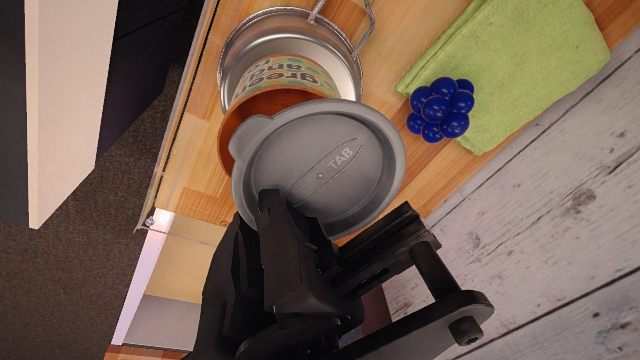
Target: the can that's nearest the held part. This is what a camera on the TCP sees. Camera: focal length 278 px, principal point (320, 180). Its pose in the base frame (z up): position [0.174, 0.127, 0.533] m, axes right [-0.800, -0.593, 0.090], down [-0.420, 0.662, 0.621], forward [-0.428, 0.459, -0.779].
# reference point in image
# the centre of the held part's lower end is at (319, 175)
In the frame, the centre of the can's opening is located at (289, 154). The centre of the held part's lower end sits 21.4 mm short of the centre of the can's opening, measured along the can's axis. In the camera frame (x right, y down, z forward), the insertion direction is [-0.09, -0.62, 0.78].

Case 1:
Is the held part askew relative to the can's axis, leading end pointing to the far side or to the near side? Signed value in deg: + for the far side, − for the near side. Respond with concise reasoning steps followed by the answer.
Leading end at (319, 175)
10 mm back along its center line: (325, 191)
If it were straight, that would be at (322, 192)
The difference has a component of 0.4 px to the near side
At about 2.08 px/mm, that's 0.4 / 2.08 = 0.2 mm
Its rear end leans asin(0.2 / 10) = 1° that way, so its leading end points to the far side
Answer: 1
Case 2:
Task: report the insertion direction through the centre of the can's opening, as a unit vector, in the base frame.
[0.00, 0.00, -1.00]
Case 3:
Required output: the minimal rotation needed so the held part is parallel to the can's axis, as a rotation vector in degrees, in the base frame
[-5, 5, 0]
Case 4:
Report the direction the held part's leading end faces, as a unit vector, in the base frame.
[0.09, 0.09, -0.99]
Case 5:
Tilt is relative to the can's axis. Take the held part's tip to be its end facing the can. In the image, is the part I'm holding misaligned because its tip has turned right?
No
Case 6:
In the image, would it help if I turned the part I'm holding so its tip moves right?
Yes
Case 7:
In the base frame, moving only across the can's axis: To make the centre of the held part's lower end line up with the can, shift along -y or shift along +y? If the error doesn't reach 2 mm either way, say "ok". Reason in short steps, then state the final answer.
Move right ≈ -12.1 mm, along [-0.79, -0.62, 0.00]
Move to the far side ≈ 3.2 mm, along [-0.62, 0.79, 0.00]
y: -12.1 × -0.62 + 3.2 × 0.79 = 10.0 mm
Answer: +y
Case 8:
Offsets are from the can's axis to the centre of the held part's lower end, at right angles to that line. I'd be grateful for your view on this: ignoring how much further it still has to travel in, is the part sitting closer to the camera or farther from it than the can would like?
closer
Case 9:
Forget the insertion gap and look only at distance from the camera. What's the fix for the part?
Move it away from the camera.
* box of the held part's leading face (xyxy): [248, 110, 384, 224]
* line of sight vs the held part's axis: 38°
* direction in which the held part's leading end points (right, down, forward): [-0.22, -0.59, 0.78]
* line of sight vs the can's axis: 33°
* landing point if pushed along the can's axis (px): (315, 146)
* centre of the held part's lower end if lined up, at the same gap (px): (289, 184)
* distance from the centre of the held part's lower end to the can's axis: 12.5 mm
